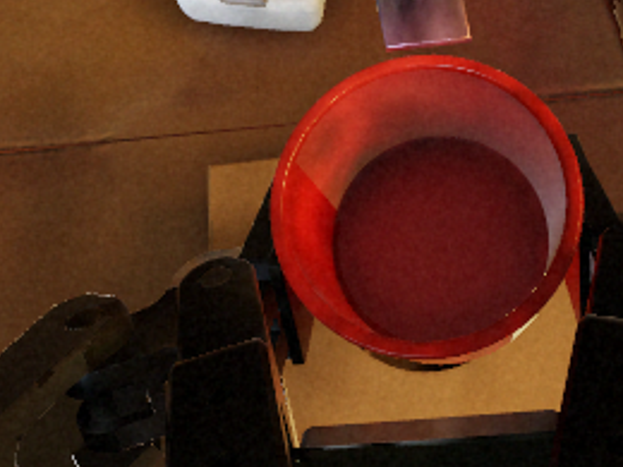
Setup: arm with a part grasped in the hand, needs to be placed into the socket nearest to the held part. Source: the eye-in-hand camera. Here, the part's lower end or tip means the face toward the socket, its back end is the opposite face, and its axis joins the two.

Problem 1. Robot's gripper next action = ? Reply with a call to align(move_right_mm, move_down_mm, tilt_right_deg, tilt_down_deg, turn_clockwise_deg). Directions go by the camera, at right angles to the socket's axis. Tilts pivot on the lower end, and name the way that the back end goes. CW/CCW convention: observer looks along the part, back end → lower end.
align(-0.8, -3.5, 10, -4, 0)

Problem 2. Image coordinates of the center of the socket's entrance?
(423, 266)

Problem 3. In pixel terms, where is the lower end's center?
(438, 240)

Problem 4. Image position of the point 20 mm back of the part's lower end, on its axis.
(430, 216)

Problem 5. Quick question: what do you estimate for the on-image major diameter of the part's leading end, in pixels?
234

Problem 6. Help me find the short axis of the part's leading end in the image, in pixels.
231

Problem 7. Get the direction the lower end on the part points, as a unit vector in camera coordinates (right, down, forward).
[0.12, 0.39, 0.91]

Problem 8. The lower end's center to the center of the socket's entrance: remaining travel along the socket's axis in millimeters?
Unclear from nearly end-on: about 30 to 49 mm. A look from the side would help.

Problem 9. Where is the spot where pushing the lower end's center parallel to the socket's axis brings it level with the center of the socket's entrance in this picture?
(426, 280)

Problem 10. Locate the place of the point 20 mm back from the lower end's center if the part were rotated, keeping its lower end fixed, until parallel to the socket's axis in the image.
(448, 209)

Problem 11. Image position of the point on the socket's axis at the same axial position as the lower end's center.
(434, 224)
